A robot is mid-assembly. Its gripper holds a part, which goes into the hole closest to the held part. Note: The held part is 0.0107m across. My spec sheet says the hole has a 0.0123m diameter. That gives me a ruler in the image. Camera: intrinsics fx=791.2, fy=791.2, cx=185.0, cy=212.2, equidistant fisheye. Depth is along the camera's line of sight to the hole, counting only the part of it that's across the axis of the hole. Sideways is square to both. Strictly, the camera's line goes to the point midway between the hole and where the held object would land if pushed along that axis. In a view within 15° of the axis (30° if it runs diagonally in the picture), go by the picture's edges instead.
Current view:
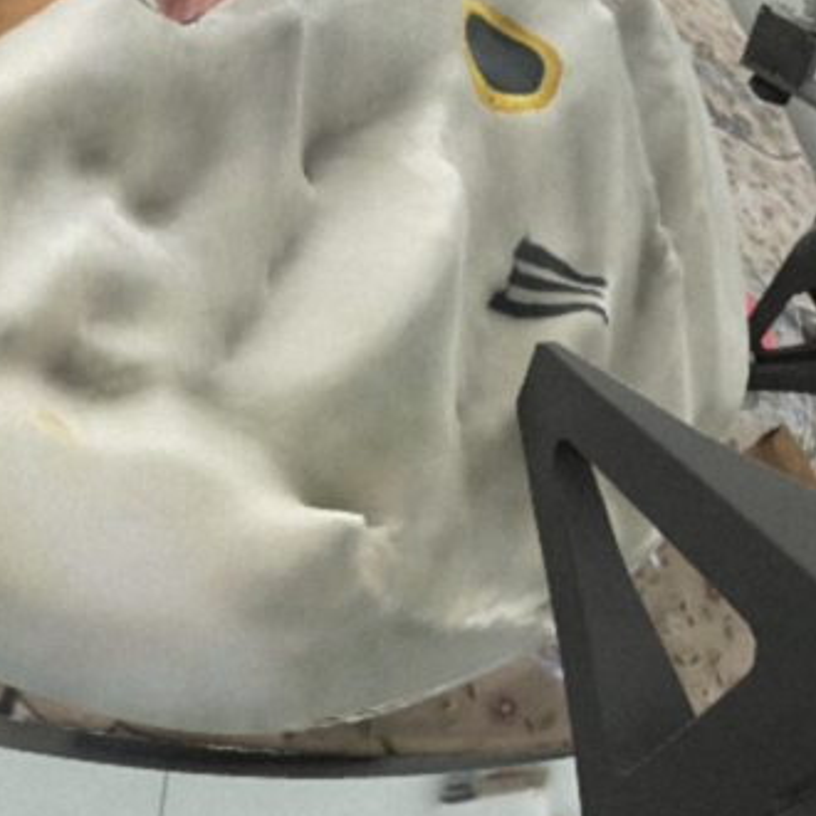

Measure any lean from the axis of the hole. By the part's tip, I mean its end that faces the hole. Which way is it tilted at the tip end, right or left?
left
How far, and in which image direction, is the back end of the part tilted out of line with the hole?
22° to the right
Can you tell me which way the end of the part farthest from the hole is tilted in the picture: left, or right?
Right
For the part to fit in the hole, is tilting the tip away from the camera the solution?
No
